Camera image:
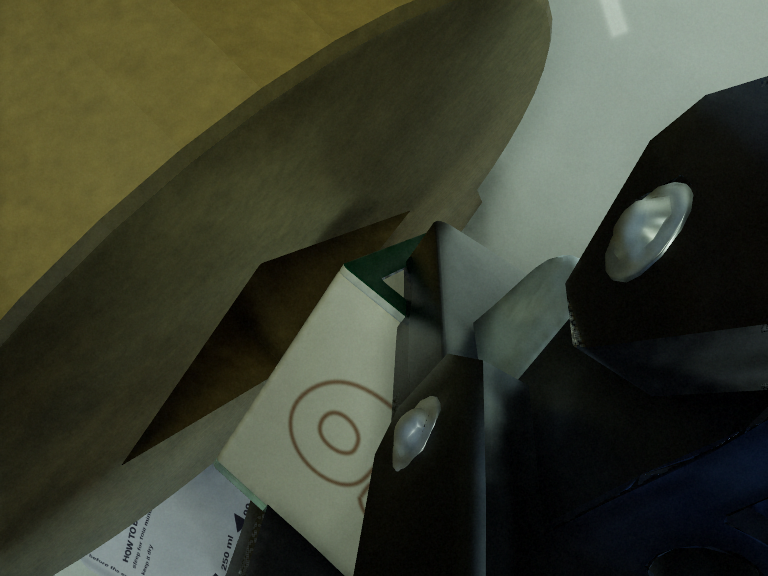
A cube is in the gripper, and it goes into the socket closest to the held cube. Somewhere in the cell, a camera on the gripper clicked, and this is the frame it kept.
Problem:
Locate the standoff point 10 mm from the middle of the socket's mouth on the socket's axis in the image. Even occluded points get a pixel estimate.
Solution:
(331, 387)
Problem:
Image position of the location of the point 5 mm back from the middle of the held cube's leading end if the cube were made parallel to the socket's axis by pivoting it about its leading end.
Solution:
(356, 364)
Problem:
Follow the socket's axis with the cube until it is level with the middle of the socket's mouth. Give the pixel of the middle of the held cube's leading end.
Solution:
(303, 310)
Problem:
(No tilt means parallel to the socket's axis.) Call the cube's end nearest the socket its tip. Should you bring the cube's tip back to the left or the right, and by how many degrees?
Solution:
The right, 6°
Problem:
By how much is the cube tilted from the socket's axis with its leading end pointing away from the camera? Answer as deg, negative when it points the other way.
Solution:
1
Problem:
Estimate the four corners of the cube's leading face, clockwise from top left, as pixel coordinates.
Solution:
(341, 263), (429, 230), (321, 385), (209, 464)
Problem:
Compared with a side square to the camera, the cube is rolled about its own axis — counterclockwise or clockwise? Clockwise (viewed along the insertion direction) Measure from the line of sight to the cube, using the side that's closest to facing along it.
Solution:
counterclockwise
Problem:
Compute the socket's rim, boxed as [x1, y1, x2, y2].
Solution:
[120, 210, 410, 466]
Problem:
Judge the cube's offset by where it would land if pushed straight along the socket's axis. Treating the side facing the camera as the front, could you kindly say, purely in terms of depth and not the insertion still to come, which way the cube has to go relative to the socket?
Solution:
Toward the front
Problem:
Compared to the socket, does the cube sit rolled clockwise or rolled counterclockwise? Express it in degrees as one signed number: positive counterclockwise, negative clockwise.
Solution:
-7
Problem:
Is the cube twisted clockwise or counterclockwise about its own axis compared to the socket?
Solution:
clockwise
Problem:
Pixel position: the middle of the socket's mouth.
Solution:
(275, 329)
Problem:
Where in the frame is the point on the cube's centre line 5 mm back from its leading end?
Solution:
(359, 361)
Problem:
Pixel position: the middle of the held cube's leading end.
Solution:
(329, 337)
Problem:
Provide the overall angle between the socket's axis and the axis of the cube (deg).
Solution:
6°
